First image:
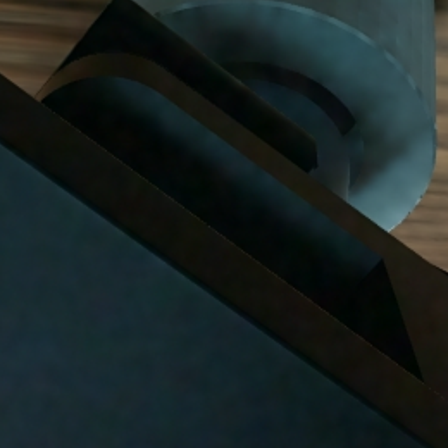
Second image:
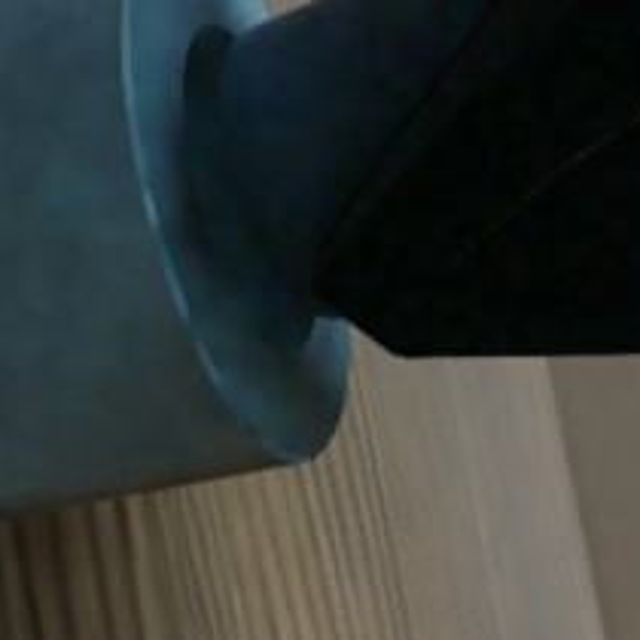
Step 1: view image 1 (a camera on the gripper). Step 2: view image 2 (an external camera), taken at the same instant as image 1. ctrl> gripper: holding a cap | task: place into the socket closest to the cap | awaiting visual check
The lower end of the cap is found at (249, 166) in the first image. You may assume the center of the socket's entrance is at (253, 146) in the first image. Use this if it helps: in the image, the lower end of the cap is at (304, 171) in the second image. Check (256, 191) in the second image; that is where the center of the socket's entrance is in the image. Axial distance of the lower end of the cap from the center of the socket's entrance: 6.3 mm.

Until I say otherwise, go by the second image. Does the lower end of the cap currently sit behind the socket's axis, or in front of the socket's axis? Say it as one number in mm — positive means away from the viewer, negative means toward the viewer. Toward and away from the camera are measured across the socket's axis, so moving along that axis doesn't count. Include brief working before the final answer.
The second image: leading end at (304, 171), socket at (256, 191)
The first image: leading end at (249, 166), socket at (253, 146)
Let g be the gap along the axis, d the offset away from the second image's camera, and s the offset downward in the second image
s ≈ -0.6 mm
In the second image it looks 5.5 mm out along the axis: 0.95 g + 0.31 d = 5.5
In the first image it looks 3.2 mm out along the axis: 0.7 g + 0.67 d + 0.23 s = 3.2
Solving: g = 6.3 mm, d = -1.6 mm
Answer: -1.6
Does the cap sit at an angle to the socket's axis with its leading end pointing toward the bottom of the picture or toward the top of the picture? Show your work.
Leading end at (304, 171)
10 mm back along its center line: (387, 142)
If it were straight, that would be at (394, 146)
The difference has a component of 5.3 px toward the top of the picture
At about 9.83 px/mm, that's 5.3 / 9.83 = 0.5 mm
Its back end leans asin(0.5 / 10) = 3° that way, so its leading end points toward the bottom of the picture
Answer: Down
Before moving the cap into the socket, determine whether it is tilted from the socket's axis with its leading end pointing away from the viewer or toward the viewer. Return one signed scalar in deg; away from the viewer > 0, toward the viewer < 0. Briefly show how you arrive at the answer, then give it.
If it were straight, the cap would be seen about 74° from end-on
It's seen about 63° from end-on
Its back end leans 74 - 63 = 11° toward the viewer, so its leading end points away from the viewer
Answer: 11
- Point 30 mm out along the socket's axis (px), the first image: (226, 290)
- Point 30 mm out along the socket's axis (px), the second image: (530, 113)
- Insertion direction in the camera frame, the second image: [-0.89, 0.19, 0.42]
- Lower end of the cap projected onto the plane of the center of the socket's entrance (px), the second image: (250, 187)
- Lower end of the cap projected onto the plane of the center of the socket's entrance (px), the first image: (255, 139)
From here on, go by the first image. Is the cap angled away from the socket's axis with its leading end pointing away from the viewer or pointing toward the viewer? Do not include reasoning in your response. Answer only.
Away
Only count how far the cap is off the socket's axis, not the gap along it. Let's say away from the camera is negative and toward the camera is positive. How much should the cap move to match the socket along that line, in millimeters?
-1.8 mm
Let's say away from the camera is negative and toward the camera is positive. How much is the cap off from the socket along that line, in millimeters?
+1.8 mm
